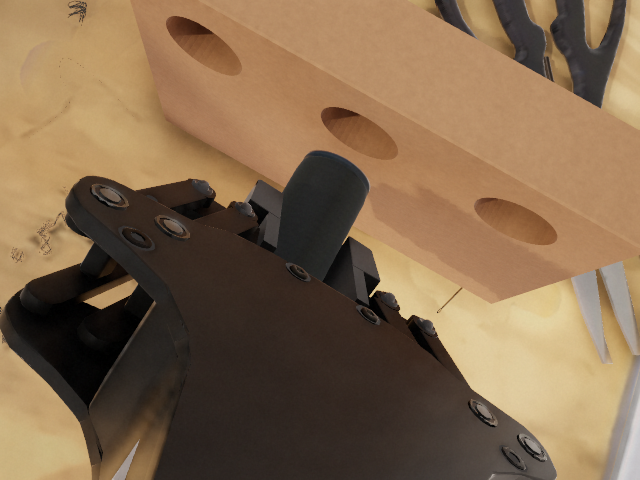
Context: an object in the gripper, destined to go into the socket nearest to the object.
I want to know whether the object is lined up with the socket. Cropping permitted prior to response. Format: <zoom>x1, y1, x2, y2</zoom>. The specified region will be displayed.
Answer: <zoom>220, 90, 470, 340</zoom>
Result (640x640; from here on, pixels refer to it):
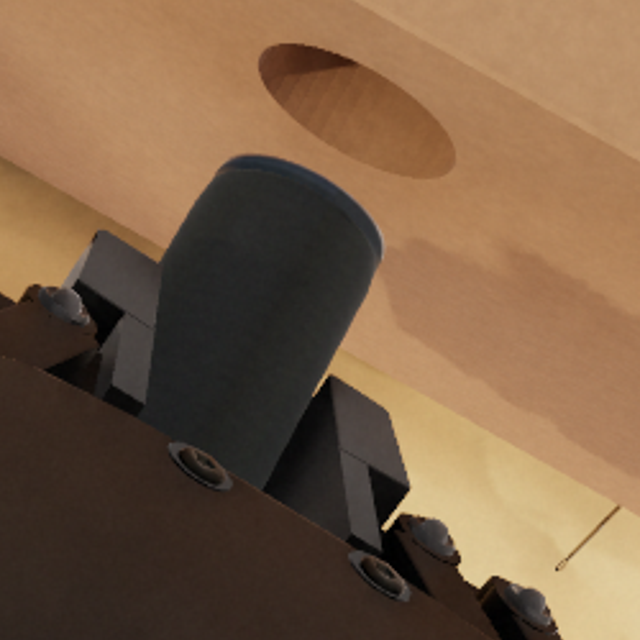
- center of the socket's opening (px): [355, 113]
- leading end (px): [300, 213]
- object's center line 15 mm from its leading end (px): [235, 329]
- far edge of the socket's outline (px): [335, 148]
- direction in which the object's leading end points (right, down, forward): [0.45, -0.82, 0.36]
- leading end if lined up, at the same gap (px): [302, 205]
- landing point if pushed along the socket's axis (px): [353, 122]

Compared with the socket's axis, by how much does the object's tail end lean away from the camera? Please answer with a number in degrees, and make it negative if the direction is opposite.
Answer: -8
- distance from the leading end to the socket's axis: 2.3 mm
